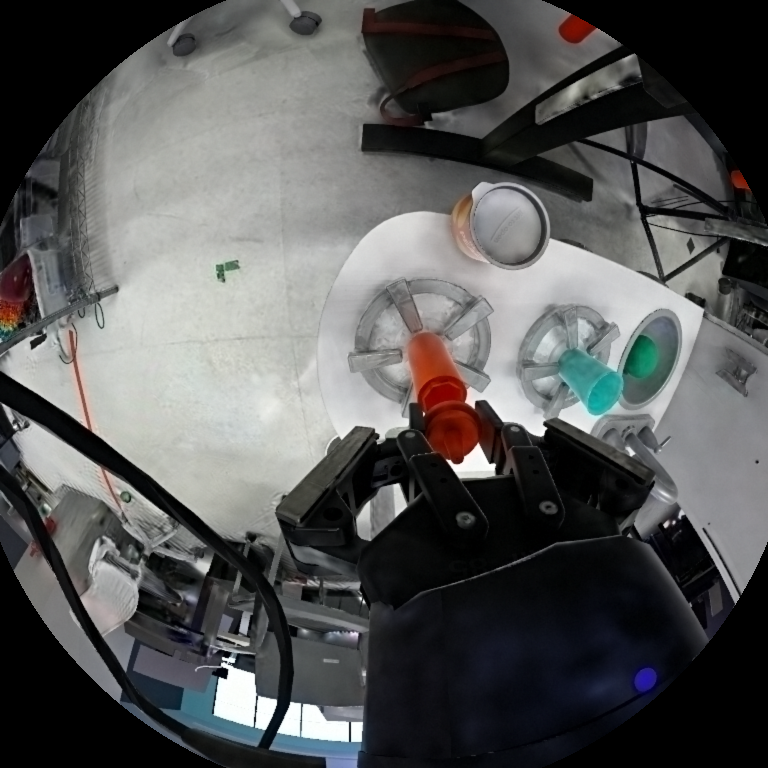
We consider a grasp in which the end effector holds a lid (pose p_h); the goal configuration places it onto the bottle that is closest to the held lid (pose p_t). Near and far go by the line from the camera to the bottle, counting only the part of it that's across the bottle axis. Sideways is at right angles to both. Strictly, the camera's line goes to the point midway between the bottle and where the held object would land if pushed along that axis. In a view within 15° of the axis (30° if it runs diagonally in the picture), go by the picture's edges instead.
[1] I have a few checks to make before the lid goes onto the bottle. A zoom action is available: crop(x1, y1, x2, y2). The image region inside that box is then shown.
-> crop(370, 370, 510, 510)
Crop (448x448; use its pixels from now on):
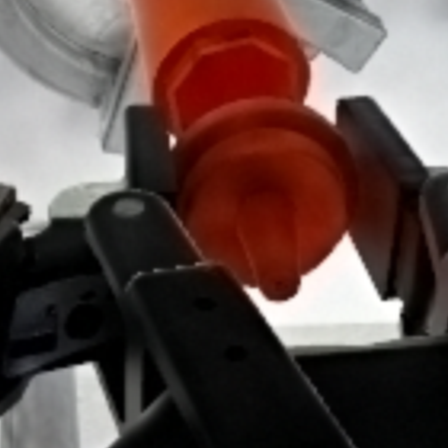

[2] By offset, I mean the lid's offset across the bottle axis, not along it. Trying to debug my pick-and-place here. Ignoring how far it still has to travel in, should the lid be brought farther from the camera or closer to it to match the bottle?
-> Farther

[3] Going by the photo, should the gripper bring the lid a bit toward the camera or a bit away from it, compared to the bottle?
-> A bit away from the camera, 4 mm.

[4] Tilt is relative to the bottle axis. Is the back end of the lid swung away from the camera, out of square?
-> No

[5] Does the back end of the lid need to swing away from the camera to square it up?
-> Yes

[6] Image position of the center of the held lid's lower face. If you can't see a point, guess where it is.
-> [257, 187]

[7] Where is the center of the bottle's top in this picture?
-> [235, 98]

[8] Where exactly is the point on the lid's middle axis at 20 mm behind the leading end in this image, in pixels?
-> [276, 245]

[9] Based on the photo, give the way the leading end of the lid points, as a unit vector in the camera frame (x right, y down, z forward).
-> [0.06, -0.32, 0.95]

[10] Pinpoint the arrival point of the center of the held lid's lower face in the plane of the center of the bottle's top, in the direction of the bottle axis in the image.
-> [222, 86]
